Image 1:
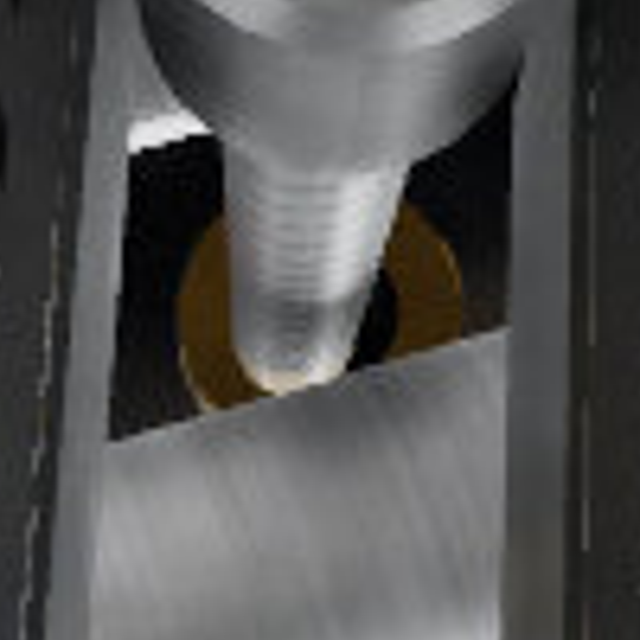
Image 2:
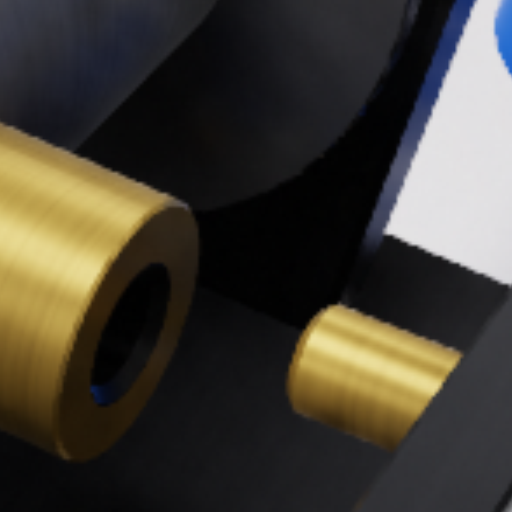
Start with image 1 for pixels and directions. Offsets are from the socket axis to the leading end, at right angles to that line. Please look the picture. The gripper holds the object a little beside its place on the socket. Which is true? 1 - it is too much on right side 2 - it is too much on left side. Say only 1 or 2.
2
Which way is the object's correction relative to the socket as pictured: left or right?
Right
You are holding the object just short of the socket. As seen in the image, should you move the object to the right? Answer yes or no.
Yes
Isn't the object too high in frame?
No
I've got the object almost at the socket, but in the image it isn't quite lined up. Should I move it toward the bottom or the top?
top
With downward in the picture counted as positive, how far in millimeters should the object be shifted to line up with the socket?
-3.3 mm
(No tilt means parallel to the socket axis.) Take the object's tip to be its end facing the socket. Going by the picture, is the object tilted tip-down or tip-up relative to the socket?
tip-up
